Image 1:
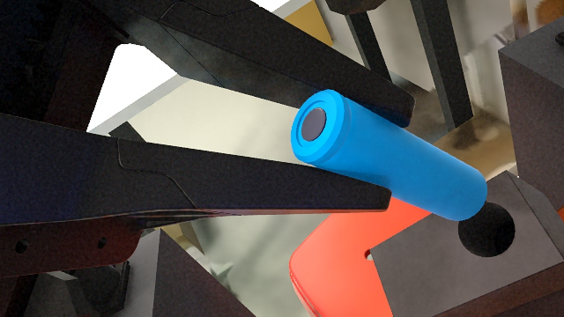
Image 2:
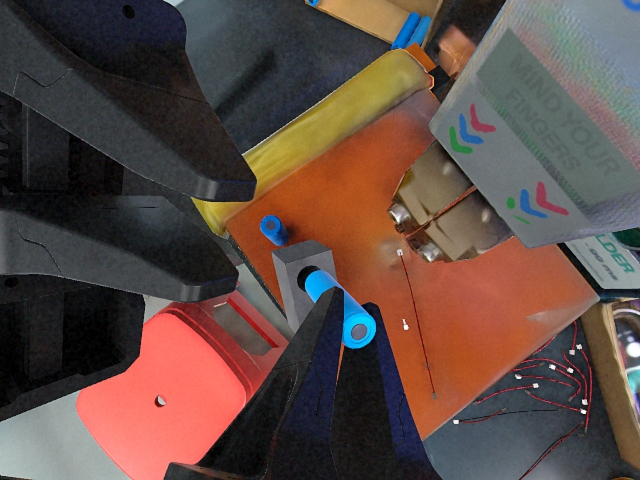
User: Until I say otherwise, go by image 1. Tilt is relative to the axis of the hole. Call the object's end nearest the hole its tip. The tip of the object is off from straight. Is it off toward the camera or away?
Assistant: toward

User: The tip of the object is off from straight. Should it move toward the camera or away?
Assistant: away

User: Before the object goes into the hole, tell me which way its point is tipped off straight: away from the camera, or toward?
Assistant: Toward

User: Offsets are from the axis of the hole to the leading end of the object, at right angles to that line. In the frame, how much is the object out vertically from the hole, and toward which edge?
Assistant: 6.2 mm, toward the top edge

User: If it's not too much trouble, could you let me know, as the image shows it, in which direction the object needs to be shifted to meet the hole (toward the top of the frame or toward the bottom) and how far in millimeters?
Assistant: Toward the bottom of the frame, 6.2 mm

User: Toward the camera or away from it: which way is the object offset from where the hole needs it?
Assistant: Toward

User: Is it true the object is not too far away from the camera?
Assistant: Yes
